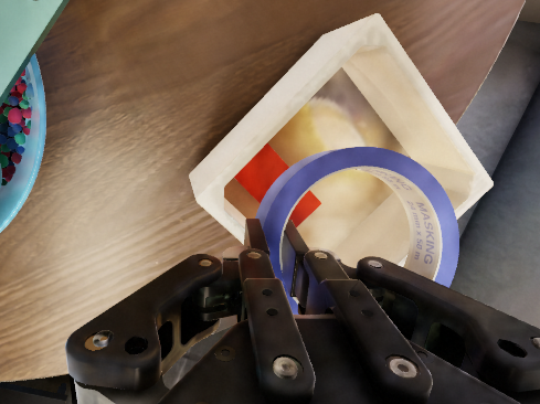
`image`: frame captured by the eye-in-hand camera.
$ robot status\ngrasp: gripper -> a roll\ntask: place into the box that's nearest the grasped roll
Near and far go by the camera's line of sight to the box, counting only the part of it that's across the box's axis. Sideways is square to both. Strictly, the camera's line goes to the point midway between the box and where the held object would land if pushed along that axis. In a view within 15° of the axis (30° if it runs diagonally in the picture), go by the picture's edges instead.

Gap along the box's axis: 0.0160 m
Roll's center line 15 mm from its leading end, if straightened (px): (356, 252)
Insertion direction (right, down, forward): [-0.16, -0.28, 0.95]
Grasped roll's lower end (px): (341, 240)
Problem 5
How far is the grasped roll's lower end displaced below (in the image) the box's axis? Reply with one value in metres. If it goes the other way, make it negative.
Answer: 0.0267
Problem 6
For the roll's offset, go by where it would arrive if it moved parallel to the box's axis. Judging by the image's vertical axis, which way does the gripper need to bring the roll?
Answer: Up
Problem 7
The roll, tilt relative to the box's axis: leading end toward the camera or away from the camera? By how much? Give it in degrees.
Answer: 10° away
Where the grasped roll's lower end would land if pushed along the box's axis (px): (327, 229)
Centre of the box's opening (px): (355, 191)
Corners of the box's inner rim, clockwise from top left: (375, 31), (483, 184), (340, 317), (210, 200)
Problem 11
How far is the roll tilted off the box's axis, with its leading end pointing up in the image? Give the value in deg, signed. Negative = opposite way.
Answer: -7
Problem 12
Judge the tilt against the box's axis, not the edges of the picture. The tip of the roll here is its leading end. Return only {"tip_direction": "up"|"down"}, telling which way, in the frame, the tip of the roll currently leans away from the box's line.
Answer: {"tip_direction": "down"}
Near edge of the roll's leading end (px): (264, 195)
